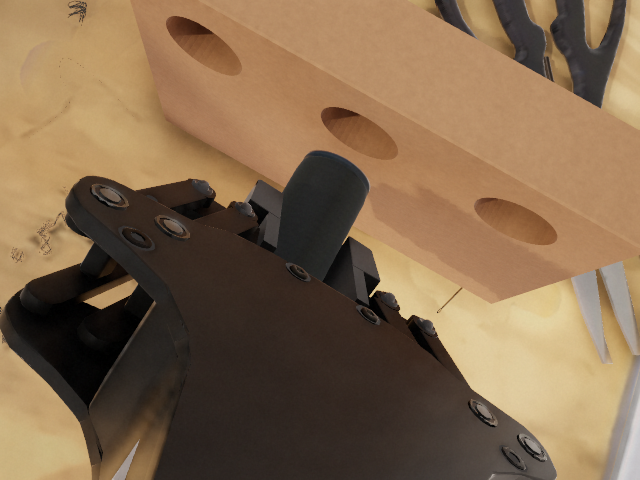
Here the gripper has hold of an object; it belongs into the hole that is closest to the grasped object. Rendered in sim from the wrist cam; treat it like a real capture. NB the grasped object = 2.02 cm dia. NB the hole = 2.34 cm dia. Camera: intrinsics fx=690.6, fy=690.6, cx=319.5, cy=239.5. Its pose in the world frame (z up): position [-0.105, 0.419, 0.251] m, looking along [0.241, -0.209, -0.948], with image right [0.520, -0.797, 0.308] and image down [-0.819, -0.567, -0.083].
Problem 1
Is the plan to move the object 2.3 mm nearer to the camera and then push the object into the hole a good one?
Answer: No. Swing the object's rear end 8 degrees further from the camera, pivoting on its leading end. Then make that move, and guide it straight in.
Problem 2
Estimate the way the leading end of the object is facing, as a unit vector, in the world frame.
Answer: [0.99, 0.03, -0.13]
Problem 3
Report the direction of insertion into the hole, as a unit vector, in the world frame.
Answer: [1.00, 0.05, 0.00]
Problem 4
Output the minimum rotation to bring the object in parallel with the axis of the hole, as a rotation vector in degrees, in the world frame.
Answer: [0, -8, 1]
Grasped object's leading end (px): (337, 173)
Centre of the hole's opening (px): (359, 134)
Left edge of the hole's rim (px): (321, 112)
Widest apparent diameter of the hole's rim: 87 px
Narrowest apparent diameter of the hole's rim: 34 px
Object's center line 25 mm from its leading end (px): (294, 250)
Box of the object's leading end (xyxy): [305, 149, 370, 195]
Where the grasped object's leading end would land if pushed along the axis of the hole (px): (358, 137)
